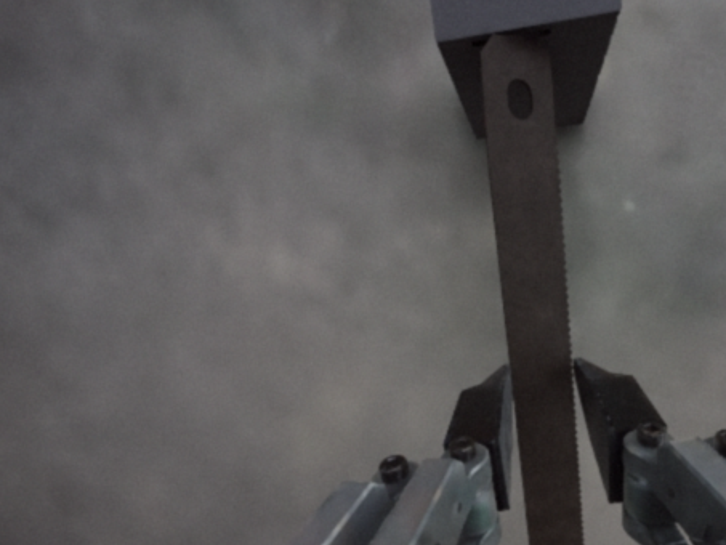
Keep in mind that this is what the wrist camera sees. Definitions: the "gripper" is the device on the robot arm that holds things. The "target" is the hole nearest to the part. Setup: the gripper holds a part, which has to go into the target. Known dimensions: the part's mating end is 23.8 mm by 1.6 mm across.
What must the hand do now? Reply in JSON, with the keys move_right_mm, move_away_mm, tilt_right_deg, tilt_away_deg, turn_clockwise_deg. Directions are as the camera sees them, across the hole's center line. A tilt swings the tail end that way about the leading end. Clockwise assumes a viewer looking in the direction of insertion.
{"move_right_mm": -0.9, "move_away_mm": 0.4, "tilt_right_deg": 0, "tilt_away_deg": 0, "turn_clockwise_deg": -22}

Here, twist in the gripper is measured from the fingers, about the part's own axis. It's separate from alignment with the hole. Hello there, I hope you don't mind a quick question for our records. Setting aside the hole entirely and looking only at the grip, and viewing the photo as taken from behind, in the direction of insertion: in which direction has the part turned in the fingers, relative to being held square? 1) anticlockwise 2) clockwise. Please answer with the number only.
2

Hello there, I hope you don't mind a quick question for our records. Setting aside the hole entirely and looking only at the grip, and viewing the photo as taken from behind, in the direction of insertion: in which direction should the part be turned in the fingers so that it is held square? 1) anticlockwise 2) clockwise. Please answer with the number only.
1
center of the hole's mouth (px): (510, 38)
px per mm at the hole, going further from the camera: 2.1
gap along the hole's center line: 0.3 mm
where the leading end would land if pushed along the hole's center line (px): (513, 36)
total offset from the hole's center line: 1.0 mm
